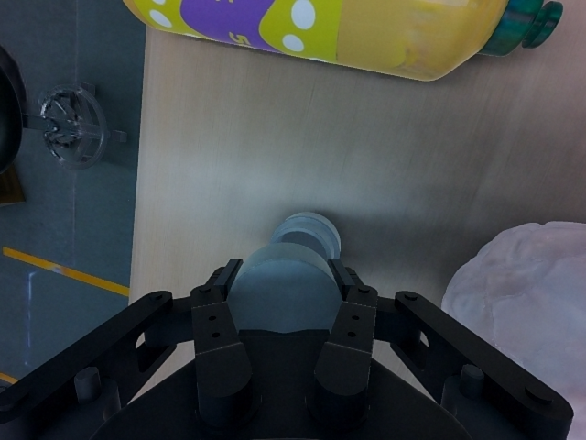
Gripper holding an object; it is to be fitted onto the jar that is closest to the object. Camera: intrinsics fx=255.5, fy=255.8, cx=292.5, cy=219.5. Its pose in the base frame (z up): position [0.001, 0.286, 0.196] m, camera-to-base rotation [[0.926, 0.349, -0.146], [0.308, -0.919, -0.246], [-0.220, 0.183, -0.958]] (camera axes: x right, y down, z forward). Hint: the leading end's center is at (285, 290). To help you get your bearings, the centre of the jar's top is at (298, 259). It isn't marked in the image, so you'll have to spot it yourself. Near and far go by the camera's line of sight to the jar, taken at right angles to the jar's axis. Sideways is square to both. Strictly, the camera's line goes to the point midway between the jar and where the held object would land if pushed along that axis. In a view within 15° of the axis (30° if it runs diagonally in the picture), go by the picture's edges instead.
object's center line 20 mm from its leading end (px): (284, 311)
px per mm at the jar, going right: 1.5
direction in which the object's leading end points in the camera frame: [-0.02, -0.21, 0.98]
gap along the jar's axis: 0.032 m
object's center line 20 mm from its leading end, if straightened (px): (274, 309)
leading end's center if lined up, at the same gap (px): (285, 280)
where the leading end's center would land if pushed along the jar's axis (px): (297, 268)

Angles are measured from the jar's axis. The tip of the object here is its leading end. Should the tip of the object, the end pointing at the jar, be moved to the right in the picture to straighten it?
Yes

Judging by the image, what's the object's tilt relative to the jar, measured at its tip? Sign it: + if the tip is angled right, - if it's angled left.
-13°

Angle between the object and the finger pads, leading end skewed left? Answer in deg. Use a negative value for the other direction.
0

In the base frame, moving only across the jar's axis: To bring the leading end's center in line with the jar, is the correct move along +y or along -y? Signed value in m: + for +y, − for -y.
0.005

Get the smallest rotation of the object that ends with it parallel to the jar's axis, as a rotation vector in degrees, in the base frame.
[3, -14, 0]

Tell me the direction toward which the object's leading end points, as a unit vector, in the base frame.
[-0.24, -0.05, -0.97]

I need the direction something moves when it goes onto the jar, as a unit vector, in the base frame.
[0.00, 0.00, -1.00]

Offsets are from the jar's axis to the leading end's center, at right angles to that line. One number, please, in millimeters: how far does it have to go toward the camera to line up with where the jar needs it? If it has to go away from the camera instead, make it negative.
+5 mm
